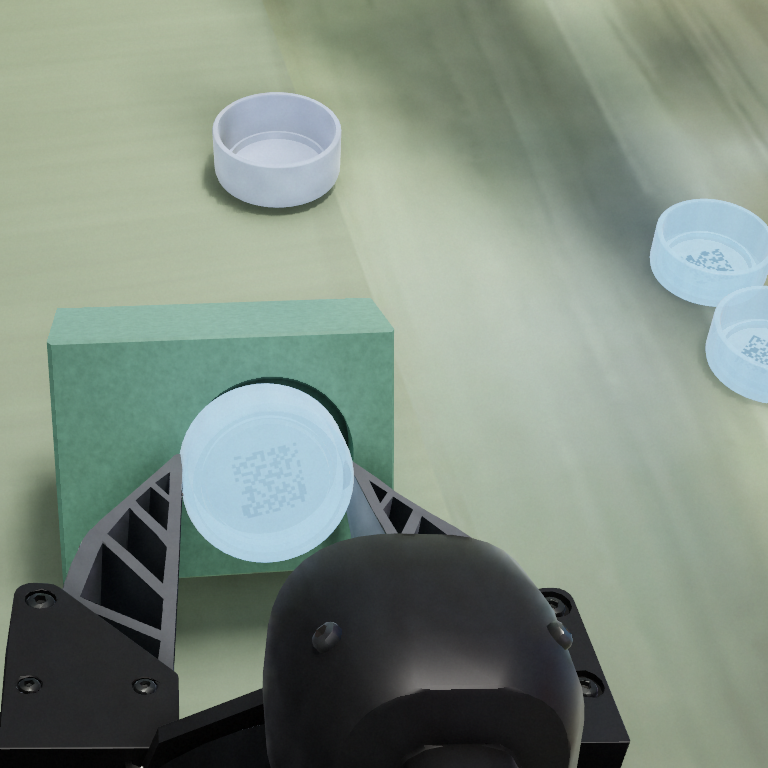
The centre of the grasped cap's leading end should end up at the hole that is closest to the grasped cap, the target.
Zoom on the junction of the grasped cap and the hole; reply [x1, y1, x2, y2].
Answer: [50, 300, 370, 620]
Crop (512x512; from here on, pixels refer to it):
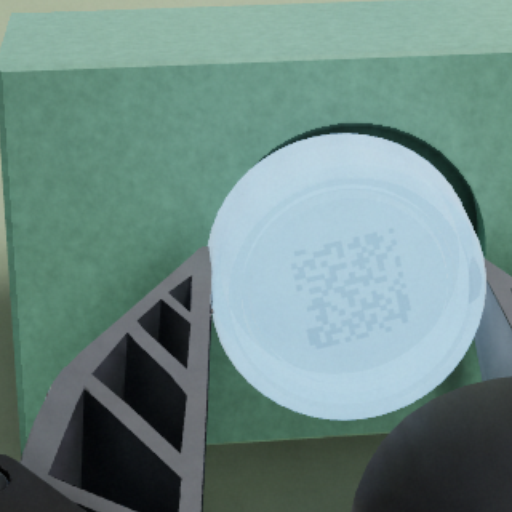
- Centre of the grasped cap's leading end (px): (341, 261)
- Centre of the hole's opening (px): (352, 252)
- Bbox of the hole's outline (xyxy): [217, 122, 485, 378]
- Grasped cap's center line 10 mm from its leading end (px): (349, 288)
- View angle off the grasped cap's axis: 20°
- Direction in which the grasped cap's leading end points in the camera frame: [-0.18, -0.27, 0.95]
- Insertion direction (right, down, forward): [-0.16, -0.26, 0.95]
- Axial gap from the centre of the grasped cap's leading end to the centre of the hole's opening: 3.8 mm
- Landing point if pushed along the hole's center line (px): (338, 251)
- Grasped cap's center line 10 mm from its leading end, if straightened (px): (347, 288)
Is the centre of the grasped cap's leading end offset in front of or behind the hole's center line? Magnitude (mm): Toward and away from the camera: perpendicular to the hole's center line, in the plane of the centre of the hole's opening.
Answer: In front, 0.6 mm
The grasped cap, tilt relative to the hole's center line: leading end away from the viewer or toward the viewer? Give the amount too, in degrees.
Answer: Toward, 1°
